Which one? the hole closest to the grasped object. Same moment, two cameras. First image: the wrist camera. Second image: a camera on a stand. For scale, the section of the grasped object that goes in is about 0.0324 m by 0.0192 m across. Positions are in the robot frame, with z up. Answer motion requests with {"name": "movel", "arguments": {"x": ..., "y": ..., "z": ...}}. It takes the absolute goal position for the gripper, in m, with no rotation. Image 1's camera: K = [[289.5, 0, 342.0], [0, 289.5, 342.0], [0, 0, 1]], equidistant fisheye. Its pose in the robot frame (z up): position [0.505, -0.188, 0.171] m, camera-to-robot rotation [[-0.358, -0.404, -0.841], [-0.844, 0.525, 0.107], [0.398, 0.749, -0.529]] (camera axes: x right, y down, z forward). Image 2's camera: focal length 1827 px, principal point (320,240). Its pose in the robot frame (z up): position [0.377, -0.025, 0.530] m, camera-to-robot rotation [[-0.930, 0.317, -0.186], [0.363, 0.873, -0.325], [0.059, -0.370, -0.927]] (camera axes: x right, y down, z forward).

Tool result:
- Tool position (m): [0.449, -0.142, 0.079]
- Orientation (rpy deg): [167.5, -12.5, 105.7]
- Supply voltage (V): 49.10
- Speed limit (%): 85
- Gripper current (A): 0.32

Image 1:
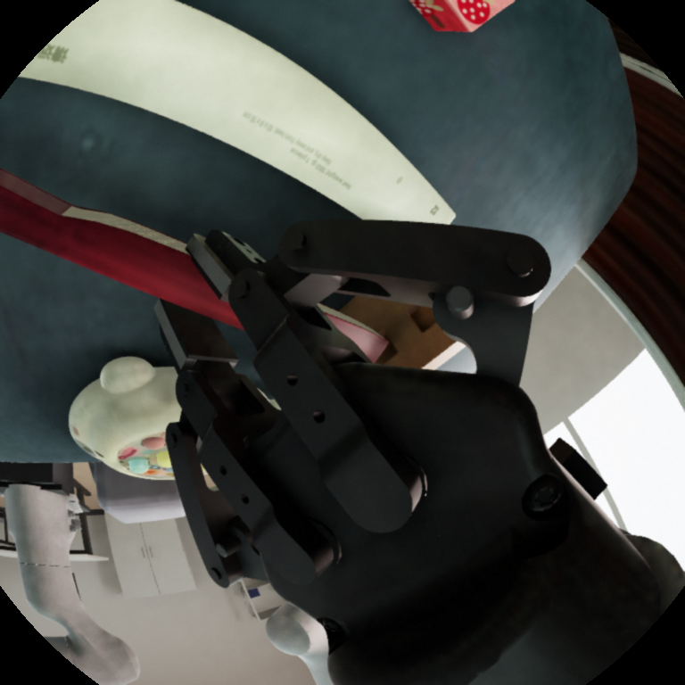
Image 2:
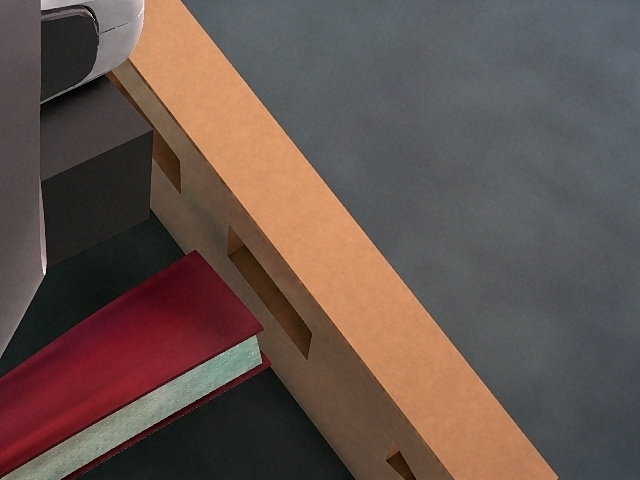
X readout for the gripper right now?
0.449 m
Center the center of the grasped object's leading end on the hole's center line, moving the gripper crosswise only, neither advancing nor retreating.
{"name": "movel", "arguments": {"x": 0.449, "y": -0.140, "z": 0.077}}
